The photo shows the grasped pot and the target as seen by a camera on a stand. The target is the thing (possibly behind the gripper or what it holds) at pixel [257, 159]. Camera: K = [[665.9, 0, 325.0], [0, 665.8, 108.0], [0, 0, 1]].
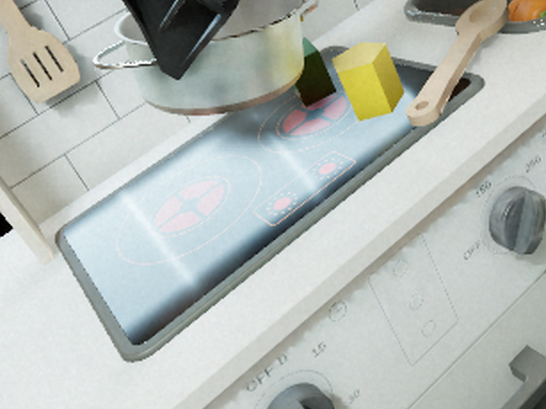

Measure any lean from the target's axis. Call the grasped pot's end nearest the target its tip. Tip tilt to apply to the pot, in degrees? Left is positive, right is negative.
-15°
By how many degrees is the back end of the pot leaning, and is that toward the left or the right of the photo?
15°, toward the right.
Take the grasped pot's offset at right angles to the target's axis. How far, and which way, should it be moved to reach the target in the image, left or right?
5 mm left
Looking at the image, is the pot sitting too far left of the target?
No
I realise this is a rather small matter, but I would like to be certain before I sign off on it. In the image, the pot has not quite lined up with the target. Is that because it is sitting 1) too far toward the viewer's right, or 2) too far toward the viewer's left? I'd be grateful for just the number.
1
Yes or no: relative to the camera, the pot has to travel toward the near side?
Yes
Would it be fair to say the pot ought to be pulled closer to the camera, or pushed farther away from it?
pulled
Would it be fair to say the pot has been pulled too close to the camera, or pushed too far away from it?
pushed
